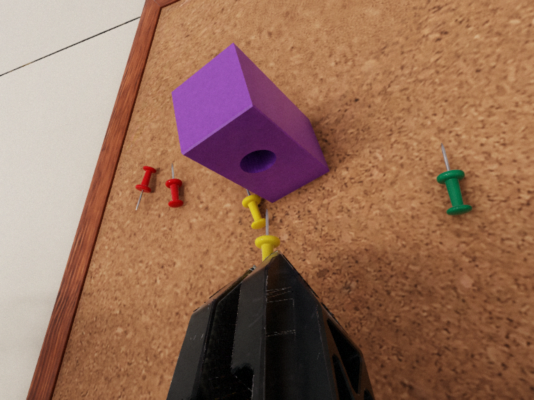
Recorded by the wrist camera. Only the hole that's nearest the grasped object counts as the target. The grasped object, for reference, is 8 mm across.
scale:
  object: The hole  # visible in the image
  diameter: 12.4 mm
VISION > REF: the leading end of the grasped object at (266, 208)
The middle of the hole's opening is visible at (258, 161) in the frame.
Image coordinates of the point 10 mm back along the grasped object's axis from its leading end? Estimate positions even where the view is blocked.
(267, 236)
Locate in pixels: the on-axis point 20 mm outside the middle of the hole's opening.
(273, 213)
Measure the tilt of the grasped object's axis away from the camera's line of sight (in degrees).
61
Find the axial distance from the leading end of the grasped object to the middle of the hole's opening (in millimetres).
14.2
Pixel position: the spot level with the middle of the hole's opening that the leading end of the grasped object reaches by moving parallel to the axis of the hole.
(257, 173)
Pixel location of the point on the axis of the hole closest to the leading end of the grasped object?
(268, 197)
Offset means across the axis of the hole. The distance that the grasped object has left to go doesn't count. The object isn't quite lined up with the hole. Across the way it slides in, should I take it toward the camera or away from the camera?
toward
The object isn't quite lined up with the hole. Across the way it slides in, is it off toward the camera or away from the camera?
away
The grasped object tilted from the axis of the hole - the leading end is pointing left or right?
right
